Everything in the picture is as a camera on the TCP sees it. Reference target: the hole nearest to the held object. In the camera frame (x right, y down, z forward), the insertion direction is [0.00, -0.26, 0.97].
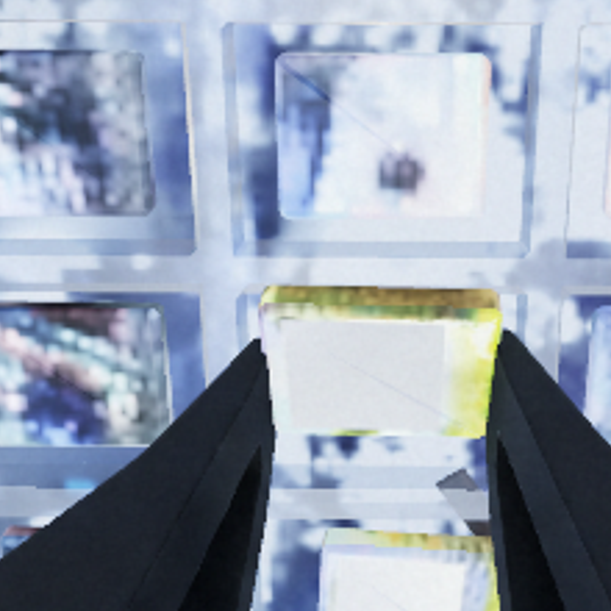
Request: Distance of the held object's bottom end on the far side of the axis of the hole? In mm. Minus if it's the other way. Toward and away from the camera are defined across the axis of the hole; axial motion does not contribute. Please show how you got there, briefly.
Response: Leading end at (381, 350), hole at (381, 395)
Gap along the axis ≈ 11.3 mm
Pushed straight in, it lands at (382, 314)
Its miss has a component of 81.2 px towards the camera
Scale that way ≈ 5.54 px/mm
Offset = 81.2 / 5.54 = 14.7 mm
Answer: -14.7
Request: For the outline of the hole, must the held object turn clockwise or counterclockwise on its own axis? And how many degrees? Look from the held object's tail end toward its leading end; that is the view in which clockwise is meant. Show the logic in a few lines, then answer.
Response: Across its leading end, its midline runs from (269, 348) to (493, 352)
Matched to the hole, that would run from (269, 348) to (493, 351)
So it's rolled about 0°
Answer: 0°
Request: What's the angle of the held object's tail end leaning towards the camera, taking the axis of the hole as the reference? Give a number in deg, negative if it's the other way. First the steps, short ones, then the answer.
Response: If it were straight, the held object would be seen about 30° from end-on
It's seen about 47° from end-on
Its tail end leans 47 - 30 = 17° away from the camera, so its leading end points towards the camera
Answer: -17
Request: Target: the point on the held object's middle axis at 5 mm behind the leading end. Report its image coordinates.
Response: (379, 377)
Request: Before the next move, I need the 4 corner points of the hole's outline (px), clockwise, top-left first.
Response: (234, 292), (528, 294), (517, 490), (245, 489)
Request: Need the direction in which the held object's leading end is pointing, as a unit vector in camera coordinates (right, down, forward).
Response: [0.02, -0.54, 0.84]
